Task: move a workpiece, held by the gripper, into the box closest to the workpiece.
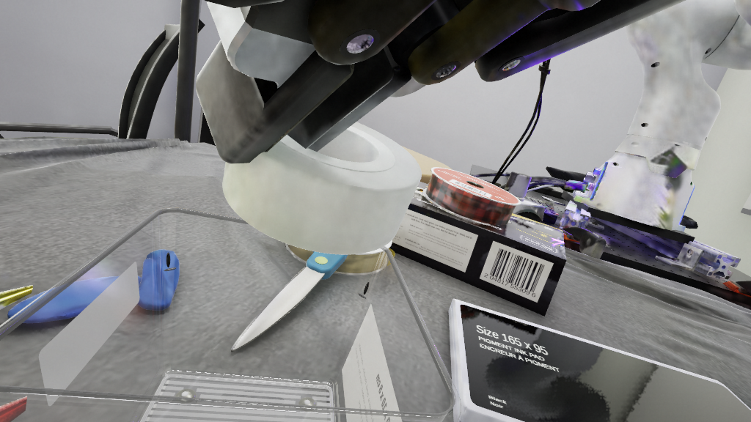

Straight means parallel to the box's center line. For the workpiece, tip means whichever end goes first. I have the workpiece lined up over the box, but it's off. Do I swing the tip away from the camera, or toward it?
Toward the camera.
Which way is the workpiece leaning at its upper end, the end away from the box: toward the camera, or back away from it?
Toward the camera
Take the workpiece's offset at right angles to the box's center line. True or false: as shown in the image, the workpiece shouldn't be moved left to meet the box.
False
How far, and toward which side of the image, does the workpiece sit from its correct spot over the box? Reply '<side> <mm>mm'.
right 9mm
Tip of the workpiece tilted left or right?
Left
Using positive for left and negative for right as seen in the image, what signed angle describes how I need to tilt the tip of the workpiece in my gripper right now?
-3°
